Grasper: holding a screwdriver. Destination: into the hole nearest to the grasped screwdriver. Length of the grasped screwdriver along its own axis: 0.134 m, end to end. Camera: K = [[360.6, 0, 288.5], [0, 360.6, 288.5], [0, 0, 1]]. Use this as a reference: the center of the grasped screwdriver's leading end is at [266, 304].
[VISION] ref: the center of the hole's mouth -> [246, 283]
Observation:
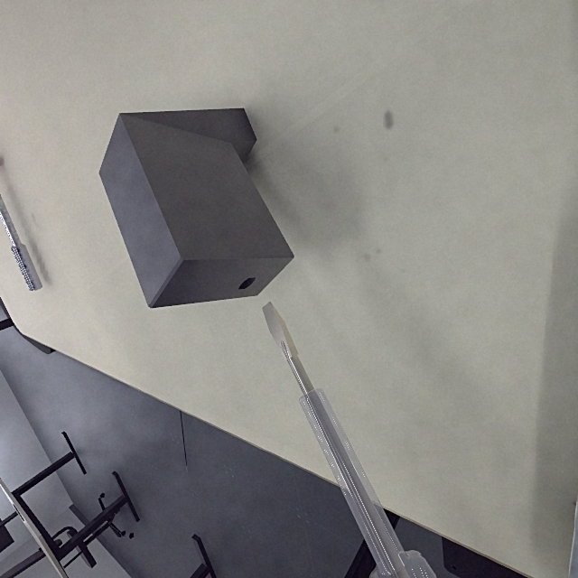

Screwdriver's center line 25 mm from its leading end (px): [314, 402]
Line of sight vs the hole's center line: 67°
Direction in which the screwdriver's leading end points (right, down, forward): [-0.44, -0.86, 0.26]
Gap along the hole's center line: 6.5 mm
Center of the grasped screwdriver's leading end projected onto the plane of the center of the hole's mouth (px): [255, 282]

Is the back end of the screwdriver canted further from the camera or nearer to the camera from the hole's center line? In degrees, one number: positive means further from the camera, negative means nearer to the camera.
+5

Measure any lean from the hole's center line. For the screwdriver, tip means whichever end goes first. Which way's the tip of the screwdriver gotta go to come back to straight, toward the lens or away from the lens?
Away
